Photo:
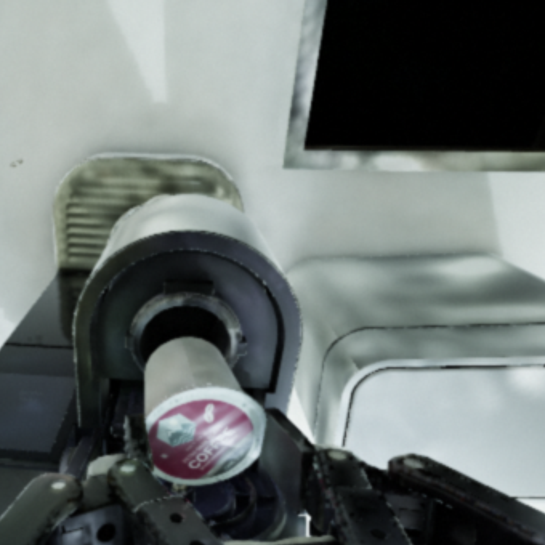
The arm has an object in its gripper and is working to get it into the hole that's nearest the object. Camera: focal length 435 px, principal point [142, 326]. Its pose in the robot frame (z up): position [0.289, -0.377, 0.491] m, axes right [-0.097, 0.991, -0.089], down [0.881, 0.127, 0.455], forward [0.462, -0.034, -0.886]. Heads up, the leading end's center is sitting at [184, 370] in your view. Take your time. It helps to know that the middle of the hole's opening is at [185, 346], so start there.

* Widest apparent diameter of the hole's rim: 90 px
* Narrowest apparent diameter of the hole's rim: 78 px
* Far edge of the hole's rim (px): [184, 384]
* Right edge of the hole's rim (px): [230, 346]
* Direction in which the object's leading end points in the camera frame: [-0.08, -0.50, 0.86]
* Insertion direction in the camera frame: [0.09, -0.46, 0.89]
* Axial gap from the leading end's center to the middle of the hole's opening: 2.27 cm
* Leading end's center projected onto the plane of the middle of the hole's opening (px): [184, 346]
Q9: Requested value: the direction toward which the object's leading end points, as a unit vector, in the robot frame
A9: [-0.03, -0.17, -0.99]
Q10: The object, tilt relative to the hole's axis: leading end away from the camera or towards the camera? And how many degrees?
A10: Towards, 3°
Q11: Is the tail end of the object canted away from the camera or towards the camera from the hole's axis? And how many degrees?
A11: Away, 3°
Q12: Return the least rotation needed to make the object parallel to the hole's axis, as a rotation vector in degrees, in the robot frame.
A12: [10, -2, 0]
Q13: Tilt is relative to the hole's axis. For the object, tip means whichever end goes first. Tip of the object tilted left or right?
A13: Left
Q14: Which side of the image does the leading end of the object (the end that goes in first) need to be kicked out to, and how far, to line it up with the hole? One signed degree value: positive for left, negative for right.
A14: -9°
